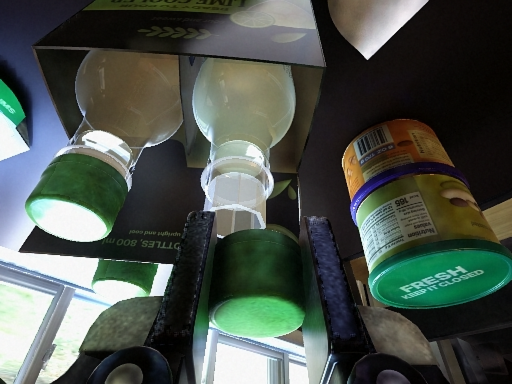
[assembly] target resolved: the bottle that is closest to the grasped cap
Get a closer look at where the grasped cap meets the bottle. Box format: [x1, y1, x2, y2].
[160, 130, 380, 350]
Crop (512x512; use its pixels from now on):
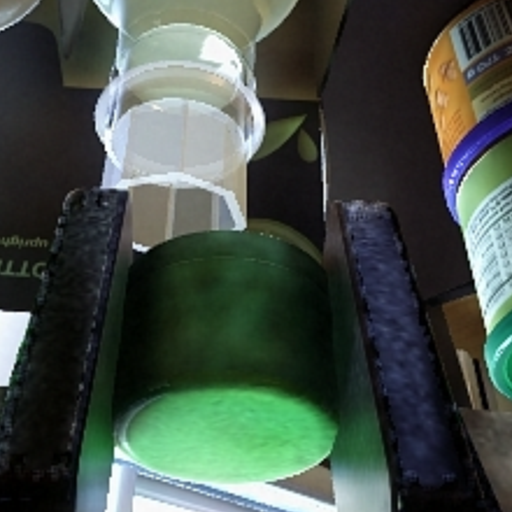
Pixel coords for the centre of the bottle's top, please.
x=172, y=218
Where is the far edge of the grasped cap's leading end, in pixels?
x=220, y=355
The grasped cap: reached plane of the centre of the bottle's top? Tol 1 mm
no
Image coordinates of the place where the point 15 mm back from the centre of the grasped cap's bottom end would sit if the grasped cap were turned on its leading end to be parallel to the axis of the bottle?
x=223, y=422
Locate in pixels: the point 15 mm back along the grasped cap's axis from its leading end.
x=224, y=416
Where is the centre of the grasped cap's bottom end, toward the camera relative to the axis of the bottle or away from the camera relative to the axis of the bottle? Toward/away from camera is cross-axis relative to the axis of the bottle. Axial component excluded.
toward
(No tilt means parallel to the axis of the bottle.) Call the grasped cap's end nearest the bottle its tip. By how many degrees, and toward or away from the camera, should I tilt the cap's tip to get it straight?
6 degrees, toward the camera.
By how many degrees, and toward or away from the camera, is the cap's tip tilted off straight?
6 degrees, away from the camera.
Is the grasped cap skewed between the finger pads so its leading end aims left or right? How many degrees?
0°
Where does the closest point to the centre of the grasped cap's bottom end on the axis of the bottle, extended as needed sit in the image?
x=164, y=312
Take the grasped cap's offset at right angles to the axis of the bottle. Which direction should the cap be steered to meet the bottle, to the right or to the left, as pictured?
It should be steered to the left.
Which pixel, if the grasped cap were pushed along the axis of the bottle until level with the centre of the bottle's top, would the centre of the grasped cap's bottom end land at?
x=228, y=203
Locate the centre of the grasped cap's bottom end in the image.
x=226, y=298
